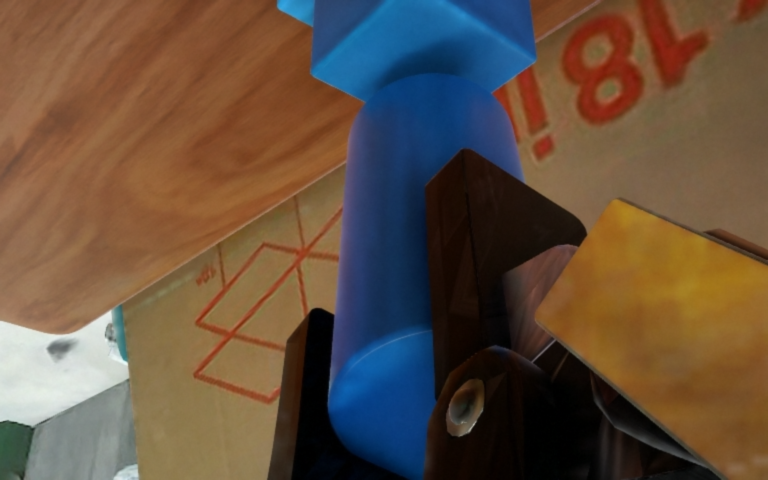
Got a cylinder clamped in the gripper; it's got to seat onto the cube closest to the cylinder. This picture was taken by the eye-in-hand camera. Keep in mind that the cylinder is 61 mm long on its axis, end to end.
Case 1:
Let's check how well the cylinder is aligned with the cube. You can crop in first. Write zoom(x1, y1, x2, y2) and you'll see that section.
zoom(220, 0, 620, 400)
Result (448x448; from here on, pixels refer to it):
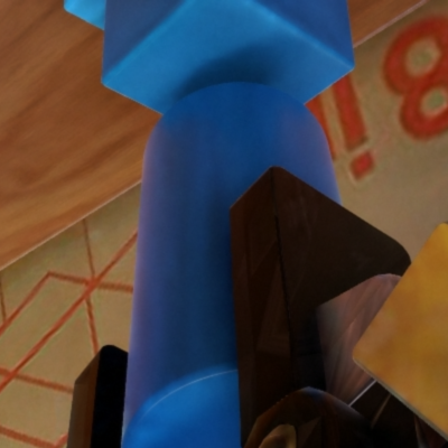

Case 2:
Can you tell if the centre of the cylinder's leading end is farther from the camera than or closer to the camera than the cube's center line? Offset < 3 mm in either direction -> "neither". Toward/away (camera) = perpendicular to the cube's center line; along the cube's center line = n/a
Farther

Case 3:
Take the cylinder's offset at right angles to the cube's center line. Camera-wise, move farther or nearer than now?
Nearer

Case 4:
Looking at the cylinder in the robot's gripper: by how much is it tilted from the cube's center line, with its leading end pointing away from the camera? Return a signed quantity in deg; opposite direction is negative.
22.1

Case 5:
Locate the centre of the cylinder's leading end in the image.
(236, 164)

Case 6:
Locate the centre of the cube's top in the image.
(227, 77)

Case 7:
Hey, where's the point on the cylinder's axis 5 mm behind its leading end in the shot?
(237, 181)

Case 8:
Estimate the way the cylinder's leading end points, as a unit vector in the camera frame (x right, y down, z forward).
[0.01, -0.62, 0.78]

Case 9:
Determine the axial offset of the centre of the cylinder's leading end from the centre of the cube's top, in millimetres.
12 mm

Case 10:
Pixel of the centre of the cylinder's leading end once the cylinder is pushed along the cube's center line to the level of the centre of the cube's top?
(233, 104)
